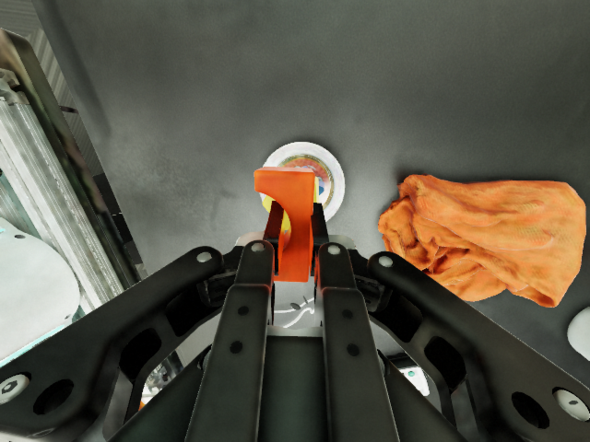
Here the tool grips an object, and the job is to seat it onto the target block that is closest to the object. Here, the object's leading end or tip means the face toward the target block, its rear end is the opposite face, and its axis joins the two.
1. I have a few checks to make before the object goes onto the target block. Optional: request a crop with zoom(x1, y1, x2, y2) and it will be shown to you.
zoom(210, 150, 350, 290)
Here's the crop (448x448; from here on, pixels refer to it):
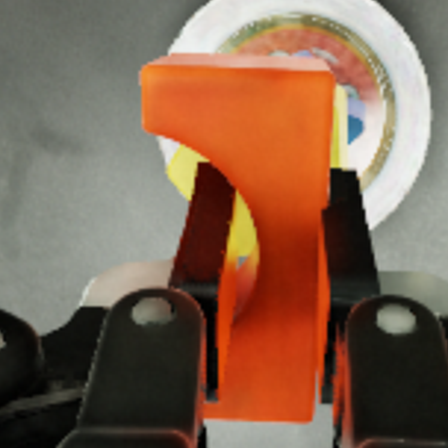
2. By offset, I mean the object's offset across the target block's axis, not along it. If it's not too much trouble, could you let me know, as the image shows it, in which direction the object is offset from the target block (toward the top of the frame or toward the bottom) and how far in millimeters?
Toward the bottom of the frame, 5 mm
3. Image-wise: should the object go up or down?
Up
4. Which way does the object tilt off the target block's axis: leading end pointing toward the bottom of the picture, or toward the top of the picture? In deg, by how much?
1° up
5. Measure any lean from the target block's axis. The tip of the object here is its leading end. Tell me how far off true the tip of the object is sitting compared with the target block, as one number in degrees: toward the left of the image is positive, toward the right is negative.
7°
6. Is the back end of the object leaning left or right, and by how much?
Right, 7°
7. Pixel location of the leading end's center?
x=243, y=209
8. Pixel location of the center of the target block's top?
x=258, y=168
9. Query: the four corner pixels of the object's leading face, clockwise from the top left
x=169, y=51, x=325, y=57, x=307, y=348, x=170, y=342
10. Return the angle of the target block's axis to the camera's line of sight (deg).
15
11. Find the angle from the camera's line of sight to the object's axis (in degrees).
16
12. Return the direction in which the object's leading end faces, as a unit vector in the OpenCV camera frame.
[0.02, -0.30, 0.95]
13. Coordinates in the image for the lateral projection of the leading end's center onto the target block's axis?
x=247, y=182
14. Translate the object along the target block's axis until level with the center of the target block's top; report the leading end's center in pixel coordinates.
x=254, y=192
